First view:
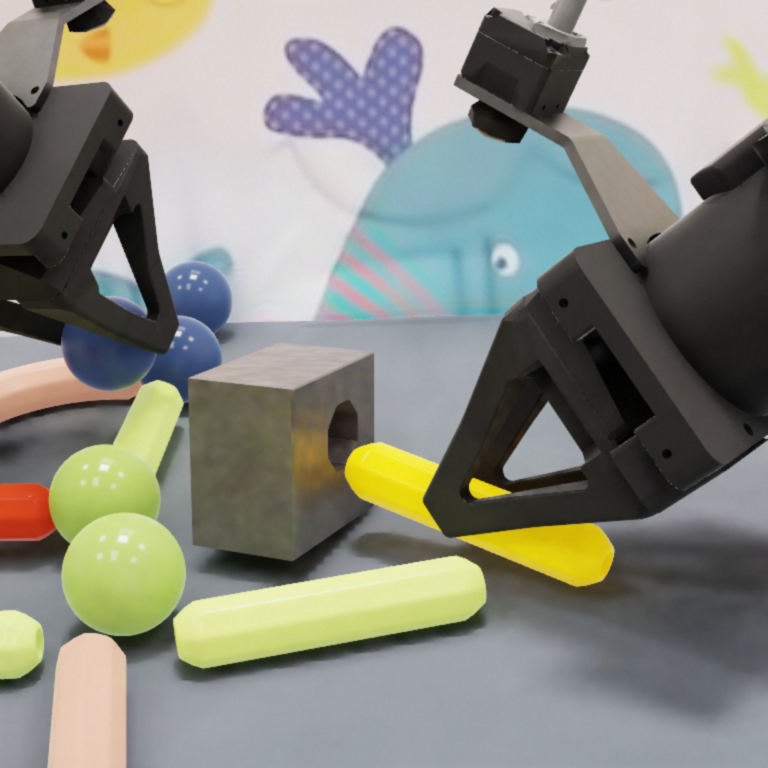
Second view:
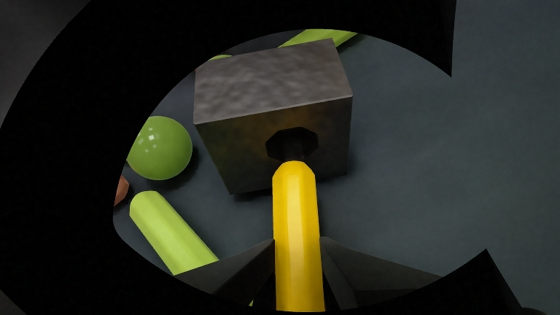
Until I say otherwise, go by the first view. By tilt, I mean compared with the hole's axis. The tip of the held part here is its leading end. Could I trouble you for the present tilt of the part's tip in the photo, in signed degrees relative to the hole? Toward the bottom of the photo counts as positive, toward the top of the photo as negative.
-13°
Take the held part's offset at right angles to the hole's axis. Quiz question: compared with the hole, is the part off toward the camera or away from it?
Away from it
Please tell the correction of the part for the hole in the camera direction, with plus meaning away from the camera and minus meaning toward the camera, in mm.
-2 mm
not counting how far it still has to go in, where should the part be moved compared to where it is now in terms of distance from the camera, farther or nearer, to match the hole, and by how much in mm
nearer, 2 mm
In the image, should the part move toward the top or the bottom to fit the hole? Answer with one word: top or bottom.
top
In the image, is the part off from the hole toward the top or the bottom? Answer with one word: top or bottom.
bottom
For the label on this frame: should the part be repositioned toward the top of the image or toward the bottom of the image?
Top
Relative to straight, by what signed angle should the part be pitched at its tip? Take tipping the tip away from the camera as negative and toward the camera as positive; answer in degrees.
+3°
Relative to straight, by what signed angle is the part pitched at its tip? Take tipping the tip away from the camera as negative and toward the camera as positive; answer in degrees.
-3°
